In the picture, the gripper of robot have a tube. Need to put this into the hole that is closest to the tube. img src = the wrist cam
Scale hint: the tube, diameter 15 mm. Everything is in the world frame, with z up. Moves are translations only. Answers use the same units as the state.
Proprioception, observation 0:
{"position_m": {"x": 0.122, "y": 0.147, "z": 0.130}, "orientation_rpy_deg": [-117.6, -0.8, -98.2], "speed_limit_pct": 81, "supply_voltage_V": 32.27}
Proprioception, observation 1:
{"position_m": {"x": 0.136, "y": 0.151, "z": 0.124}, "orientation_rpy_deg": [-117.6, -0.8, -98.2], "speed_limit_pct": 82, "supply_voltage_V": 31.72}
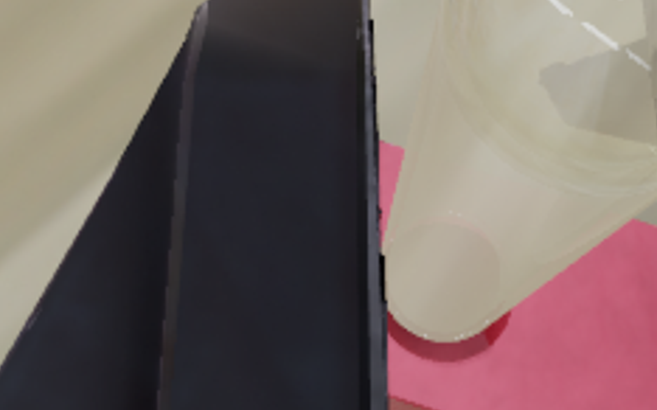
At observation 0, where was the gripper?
{"x": 0.122, "y": 0.147, "z": 0.130}
